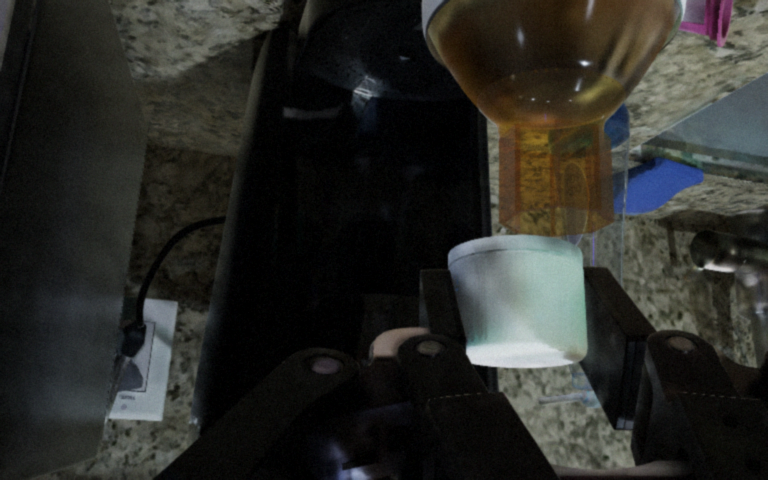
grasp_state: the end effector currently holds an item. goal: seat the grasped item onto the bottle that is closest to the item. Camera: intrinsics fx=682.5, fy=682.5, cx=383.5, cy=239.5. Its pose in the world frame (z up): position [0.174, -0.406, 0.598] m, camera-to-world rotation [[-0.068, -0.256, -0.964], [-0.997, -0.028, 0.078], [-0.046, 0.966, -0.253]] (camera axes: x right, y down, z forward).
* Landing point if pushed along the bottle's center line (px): (513, 222)
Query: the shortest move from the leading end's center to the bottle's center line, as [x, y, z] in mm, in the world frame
[1.4, -9.8, 0.0]
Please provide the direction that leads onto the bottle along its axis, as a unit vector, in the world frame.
[0.00, 0.00, -1.00]
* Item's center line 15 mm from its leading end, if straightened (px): (513, 317)
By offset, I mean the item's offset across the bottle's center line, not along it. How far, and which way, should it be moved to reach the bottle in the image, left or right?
9.9 mm right
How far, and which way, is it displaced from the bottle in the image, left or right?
9.9 mm left
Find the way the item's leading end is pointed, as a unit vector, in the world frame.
[-0.08, 0.00, -1.00]
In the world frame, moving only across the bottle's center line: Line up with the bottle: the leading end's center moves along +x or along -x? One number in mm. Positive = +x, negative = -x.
1.4
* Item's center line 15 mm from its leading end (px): (514, 316)
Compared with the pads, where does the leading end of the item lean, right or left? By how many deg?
3° right
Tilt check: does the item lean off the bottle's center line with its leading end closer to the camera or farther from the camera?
Farther
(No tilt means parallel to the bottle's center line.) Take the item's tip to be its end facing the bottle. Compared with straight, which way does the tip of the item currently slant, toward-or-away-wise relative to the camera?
Away from the camera
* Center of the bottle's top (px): (555, 222)
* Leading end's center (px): (513, 255)
